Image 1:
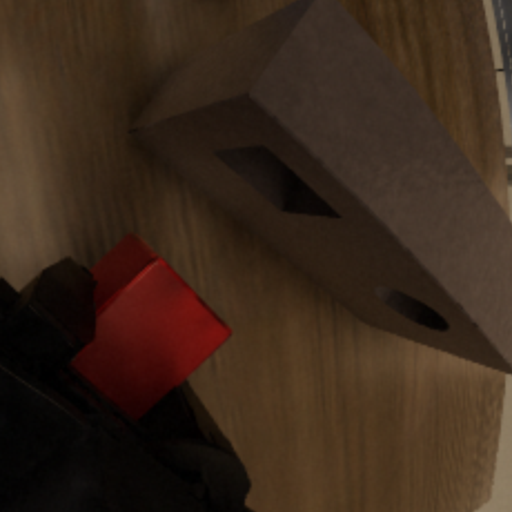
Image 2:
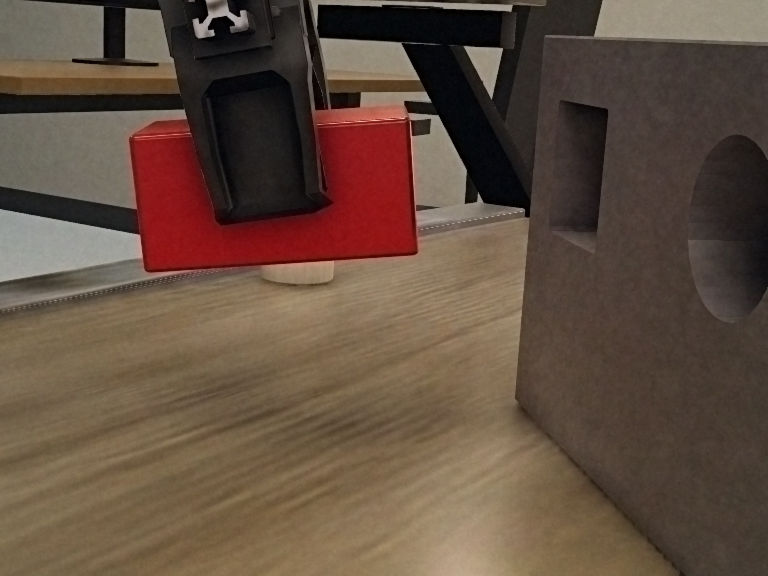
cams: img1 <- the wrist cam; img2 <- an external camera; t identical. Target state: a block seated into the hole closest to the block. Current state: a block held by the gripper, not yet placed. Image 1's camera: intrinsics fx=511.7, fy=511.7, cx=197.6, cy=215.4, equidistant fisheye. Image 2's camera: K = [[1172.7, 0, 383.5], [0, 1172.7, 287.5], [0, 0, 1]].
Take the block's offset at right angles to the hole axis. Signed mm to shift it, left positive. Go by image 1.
-7 mm
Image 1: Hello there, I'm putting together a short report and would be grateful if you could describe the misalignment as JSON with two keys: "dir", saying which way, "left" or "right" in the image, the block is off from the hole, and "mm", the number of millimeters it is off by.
{"dir": "left", "mm": 7}
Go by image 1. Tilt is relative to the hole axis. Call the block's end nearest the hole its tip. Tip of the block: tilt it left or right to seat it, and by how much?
Left by 13°
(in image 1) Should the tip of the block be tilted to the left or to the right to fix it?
The tip should be tilted to the left.
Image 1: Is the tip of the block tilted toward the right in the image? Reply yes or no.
yes
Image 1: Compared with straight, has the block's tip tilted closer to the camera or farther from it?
Closer to the camera.
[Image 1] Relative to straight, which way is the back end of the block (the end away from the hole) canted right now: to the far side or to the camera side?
Far side
